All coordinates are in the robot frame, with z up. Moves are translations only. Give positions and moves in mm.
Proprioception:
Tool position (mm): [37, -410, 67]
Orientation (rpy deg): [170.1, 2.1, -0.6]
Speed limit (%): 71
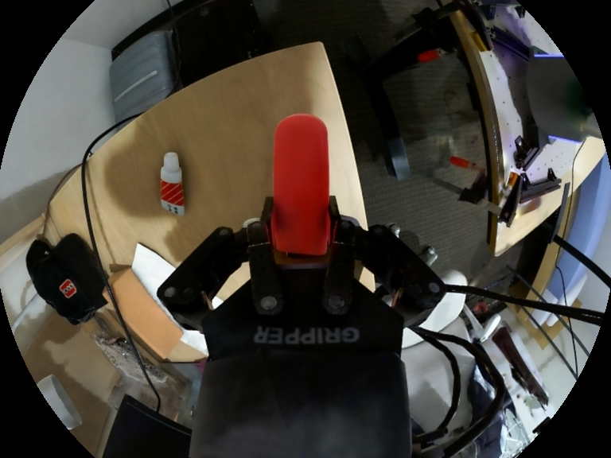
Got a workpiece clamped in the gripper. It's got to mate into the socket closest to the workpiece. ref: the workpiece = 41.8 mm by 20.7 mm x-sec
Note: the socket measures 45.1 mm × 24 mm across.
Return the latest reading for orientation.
[170.1, 2.1, -0.6]
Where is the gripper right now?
[37, -410, 67]
